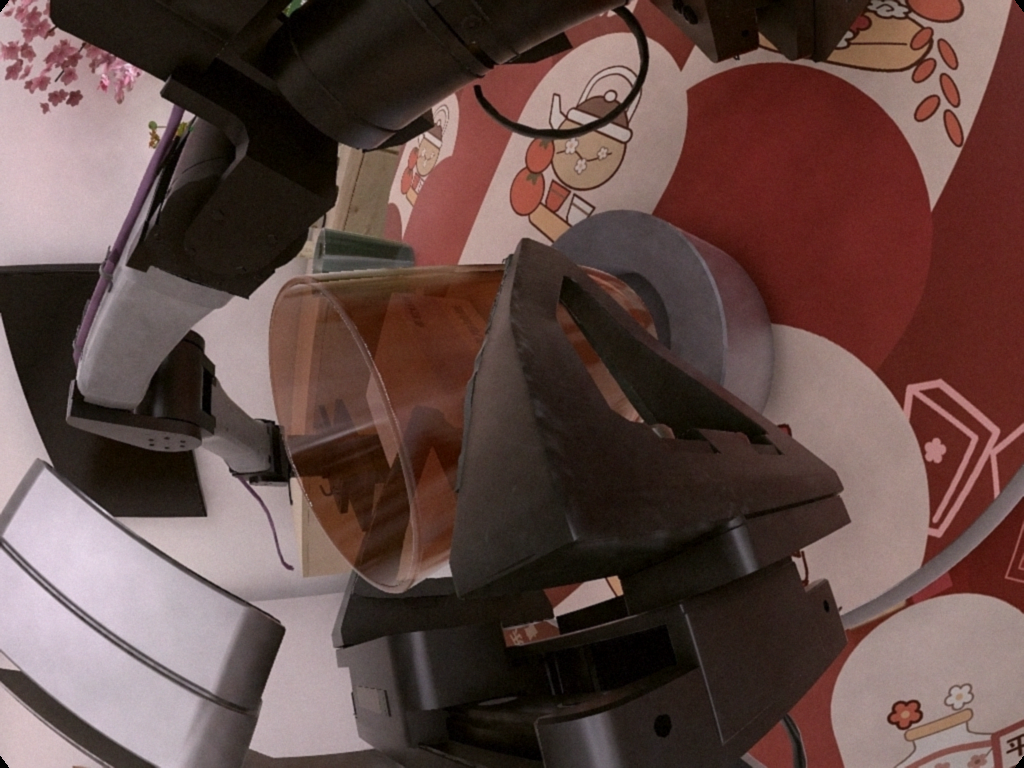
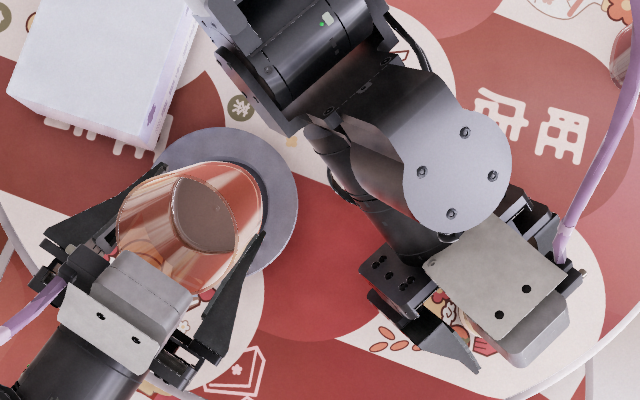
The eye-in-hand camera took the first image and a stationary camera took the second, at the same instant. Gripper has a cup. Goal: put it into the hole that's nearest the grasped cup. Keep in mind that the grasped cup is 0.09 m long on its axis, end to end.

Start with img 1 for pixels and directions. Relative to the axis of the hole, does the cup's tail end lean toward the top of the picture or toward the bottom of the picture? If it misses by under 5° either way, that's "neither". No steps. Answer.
down
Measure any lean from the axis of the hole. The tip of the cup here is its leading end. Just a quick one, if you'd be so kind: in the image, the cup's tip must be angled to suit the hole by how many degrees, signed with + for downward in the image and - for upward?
+13°
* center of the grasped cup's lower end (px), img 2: [216, 207]
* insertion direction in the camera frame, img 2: [-0.07, 0.10, 0.99]
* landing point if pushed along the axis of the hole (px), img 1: [601, 359]
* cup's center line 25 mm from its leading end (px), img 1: [527, 373]
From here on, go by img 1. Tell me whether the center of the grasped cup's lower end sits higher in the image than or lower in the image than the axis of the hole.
lower
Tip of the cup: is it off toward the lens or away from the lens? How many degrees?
Away from the lens, 12°
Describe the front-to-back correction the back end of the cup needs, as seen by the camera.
Leaning away from the camera
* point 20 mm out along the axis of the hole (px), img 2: [218, 200]
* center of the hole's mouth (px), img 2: [220, 203]
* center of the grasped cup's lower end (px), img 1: [575, 357]
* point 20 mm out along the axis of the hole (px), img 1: [553, 348]
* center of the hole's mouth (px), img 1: [594, 352]
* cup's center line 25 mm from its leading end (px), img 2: [207, 214]
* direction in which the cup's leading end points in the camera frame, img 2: [0.10, -0.16, 0.98]
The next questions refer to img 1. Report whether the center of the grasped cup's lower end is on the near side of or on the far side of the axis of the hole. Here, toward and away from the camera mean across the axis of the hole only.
near side
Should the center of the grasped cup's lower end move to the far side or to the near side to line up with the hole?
far side
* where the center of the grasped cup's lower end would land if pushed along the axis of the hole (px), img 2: [218, 209]
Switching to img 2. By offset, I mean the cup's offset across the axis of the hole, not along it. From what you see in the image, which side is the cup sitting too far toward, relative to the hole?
The left
